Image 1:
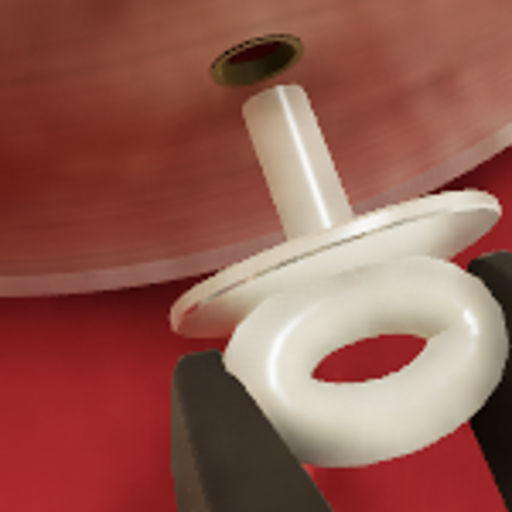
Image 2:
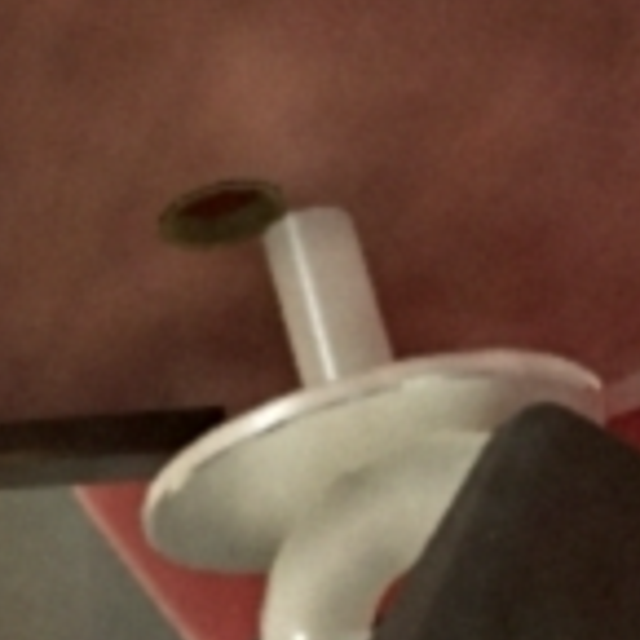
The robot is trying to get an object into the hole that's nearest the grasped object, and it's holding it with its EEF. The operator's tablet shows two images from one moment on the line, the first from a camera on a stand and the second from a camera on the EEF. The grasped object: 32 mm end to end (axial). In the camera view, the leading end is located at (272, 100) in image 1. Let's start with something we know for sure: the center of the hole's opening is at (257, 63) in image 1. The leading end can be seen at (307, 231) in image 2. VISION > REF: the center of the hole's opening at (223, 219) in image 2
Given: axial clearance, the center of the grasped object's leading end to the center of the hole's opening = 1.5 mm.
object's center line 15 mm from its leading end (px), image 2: (372, 455)
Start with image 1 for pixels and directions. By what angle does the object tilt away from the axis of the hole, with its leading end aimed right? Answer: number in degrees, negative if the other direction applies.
-1
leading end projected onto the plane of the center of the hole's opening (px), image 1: (267, 85)
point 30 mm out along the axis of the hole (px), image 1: (388, 418)
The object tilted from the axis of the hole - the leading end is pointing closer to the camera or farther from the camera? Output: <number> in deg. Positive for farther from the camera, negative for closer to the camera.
0
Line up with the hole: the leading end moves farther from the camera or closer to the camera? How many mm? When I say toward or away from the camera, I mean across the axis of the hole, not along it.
4.9 mm closer
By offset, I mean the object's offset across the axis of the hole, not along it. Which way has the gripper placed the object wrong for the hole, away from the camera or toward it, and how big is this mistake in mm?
Away from the camera, 4.9 mm.
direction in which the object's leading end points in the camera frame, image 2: [-0.25, -0.88, 0.40]
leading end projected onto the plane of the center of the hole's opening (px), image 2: (301, 209)
